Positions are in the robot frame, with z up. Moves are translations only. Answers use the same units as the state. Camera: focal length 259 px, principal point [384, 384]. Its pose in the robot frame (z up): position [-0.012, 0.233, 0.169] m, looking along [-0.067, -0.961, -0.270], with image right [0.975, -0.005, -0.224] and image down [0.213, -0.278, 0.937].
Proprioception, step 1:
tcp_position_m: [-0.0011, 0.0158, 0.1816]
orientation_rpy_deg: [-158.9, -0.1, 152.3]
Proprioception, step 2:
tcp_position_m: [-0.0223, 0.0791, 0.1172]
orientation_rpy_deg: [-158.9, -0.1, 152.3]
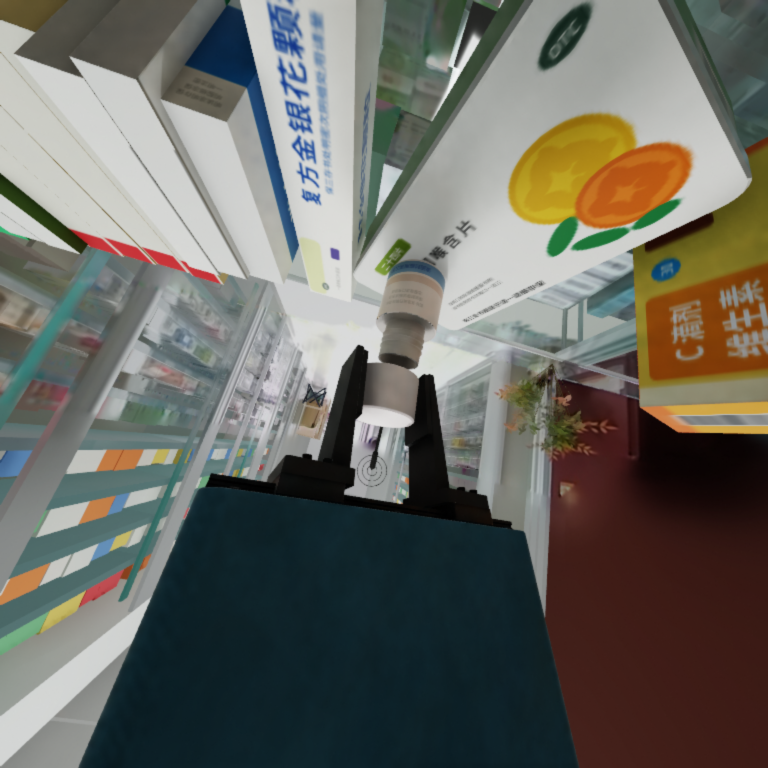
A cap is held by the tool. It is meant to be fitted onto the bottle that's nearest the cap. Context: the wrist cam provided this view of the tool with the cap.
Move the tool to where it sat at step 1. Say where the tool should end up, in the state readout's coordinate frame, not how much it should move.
[-0.0011, 0.0158, 0.1816]
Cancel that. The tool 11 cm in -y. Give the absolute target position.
[-0.0223, -0.0309, 0.1172]
